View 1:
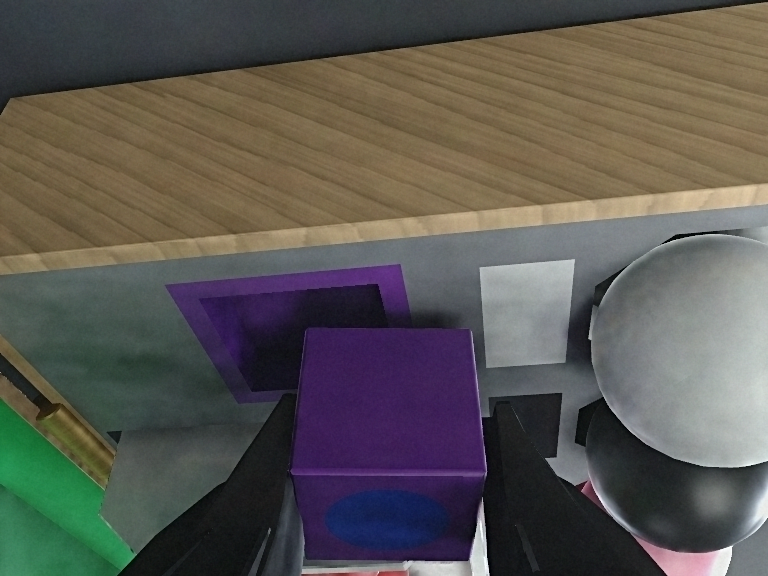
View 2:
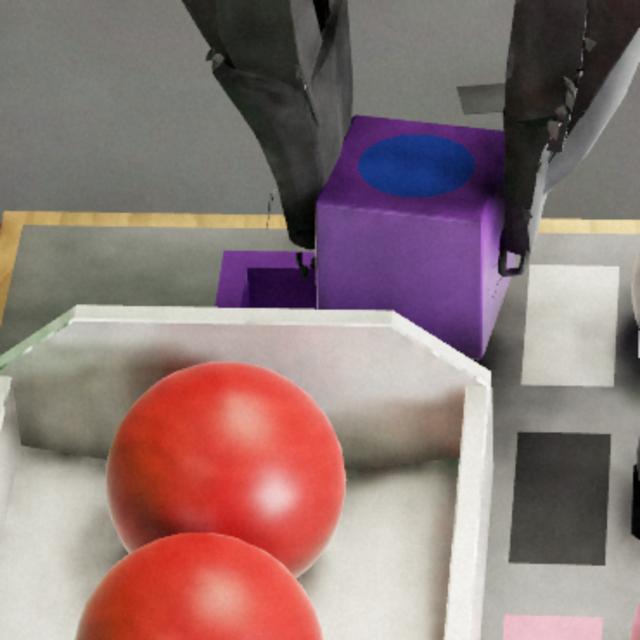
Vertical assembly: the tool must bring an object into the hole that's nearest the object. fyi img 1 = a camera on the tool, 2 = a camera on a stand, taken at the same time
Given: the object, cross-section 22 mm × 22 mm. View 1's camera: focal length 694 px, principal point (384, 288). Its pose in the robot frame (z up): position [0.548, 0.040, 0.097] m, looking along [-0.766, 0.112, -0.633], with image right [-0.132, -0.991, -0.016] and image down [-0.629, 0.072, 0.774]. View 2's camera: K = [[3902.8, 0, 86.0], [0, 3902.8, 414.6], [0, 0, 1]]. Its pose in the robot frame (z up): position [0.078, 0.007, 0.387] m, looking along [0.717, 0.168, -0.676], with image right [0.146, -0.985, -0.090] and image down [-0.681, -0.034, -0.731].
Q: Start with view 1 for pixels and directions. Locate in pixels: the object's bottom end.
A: (388, 377)
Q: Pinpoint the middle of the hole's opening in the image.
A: (308, 343)
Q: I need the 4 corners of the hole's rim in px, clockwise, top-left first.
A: (198, 297), (381, 284), (402, 382), (249, 391)
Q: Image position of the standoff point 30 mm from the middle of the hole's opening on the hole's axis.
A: (287, 546)
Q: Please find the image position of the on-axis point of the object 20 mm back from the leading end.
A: (387, 506)
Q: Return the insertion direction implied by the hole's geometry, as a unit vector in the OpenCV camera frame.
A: [0.02, -0.77, 0.63]
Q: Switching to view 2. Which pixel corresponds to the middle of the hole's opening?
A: (330, 329)
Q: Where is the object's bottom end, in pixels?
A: (416, 305)
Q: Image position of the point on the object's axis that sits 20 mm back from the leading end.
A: (416, 178)
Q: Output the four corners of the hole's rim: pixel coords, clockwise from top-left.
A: (247, 266), (432, 271), (417, 396), (225, 389)
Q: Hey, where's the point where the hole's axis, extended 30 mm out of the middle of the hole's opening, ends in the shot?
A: (319, 156)
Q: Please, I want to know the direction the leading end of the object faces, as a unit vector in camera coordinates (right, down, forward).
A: [0.05, 0.80, 0.59]
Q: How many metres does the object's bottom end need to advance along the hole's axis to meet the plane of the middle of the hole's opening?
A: 0.0060 m
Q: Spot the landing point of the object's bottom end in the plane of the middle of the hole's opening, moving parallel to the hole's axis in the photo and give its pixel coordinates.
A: (418, 339)
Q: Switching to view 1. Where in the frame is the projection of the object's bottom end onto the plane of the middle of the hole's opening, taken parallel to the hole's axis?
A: (388, 343)
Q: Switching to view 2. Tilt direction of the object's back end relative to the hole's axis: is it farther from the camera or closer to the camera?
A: farther
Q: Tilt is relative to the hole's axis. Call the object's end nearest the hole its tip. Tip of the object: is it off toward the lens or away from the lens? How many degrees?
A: Toward the lens, 6°
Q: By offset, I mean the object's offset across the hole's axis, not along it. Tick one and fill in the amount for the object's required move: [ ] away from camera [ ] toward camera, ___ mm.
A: Away from camera, 2.8 mm
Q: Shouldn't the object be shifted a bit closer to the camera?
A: No
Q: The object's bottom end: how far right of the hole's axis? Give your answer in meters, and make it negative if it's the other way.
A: 0.0116
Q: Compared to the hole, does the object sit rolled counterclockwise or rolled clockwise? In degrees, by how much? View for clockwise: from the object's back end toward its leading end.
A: clockwise, 7°
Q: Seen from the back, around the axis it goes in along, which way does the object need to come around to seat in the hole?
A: Counterclockwise
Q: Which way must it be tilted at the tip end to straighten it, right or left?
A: right
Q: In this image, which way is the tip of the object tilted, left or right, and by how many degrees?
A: Left, 2 degrees
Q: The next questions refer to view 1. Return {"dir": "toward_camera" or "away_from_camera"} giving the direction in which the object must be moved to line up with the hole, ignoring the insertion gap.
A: {"dir": "away_from_camera"}
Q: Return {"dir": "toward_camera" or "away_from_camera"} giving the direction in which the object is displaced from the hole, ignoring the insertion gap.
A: {"dir": "toward_camera"}
